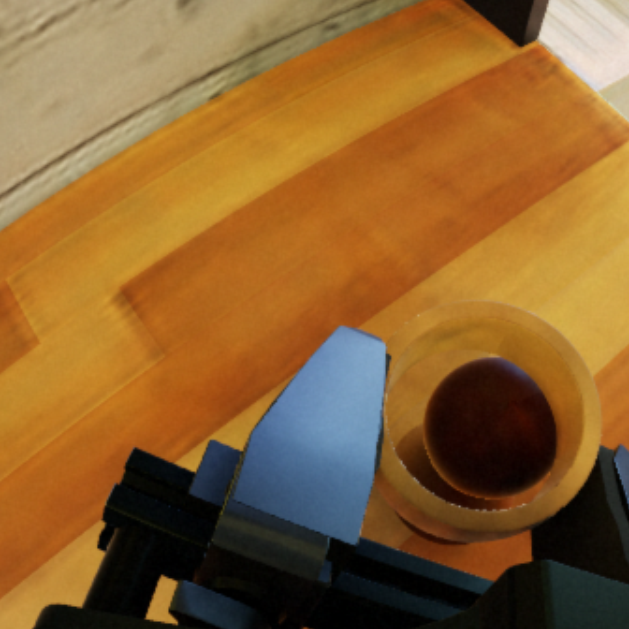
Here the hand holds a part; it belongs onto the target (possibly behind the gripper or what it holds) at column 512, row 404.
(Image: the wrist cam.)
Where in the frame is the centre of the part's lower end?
(470, 433)
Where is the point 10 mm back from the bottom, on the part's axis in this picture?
(480, 418)
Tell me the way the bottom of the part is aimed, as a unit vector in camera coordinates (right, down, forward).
[-0.17, 0.36, 0.92]
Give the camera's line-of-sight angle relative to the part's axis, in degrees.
18
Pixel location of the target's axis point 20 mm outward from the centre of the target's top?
(541, 368)
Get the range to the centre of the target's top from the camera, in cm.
13.7 cm
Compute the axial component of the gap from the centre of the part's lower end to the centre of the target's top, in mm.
3.0
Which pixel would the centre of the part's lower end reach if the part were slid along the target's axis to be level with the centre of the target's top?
(467, 437)
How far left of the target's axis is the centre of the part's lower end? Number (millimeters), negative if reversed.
9.1
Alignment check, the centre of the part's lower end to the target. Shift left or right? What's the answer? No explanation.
Right
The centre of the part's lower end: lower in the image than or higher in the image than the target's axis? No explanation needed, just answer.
Lower
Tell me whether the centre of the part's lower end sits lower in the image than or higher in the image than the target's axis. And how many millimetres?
7.2 mm lower
